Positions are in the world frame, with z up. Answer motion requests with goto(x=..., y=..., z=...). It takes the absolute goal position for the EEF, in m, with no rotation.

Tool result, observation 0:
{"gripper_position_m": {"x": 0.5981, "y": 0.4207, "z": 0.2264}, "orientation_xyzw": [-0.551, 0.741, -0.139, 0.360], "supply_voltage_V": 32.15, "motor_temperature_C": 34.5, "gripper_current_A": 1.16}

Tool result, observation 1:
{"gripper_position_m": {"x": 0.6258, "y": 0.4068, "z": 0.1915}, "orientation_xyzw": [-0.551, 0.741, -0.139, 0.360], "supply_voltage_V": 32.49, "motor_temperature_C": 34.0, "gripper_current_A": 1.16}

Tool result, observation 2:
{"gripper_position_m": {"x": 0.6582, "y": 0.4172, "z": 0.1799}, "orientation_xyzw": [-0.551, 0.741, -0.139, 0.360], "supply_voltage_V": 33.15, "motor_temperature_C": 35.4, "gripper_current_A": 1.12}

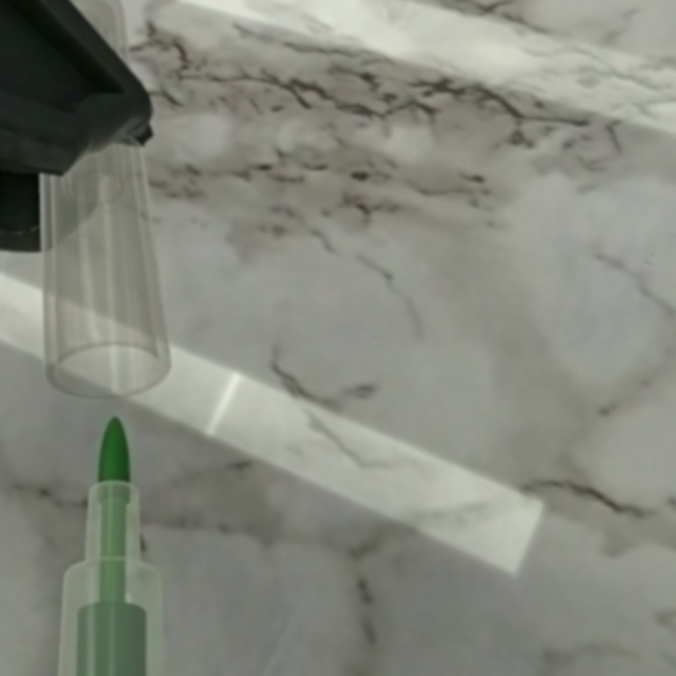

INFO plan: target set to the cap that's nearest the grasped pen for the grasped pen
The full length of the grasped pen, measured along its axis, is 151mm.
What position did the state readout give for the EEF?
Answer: {"x": 0.6582, "y": 0.4172, "z": 0.1799}
